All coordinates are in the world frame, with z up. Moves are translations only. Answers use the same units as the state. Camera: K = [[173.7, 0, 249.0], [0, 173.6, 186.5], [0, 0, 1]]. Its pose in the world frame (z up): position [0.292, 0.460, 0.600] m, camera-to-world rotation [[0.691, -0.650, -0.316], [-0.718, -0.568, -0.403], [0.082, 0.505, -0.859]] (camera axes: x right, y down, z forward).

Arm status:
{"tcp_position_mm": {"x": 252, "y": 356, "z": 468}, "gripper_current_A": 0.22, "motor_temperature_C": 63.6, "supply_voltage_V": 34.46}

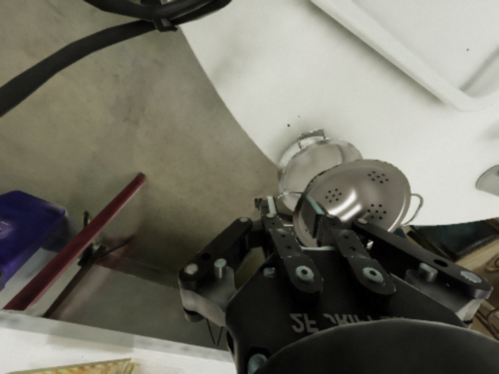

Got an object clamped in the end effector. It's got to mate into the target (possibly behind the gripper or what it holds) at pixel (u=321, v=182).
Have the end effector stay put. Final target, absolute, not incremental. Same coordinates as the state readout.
{"x": 252, "y": 356, "z": 468}

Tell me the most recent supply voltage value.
34.46 V
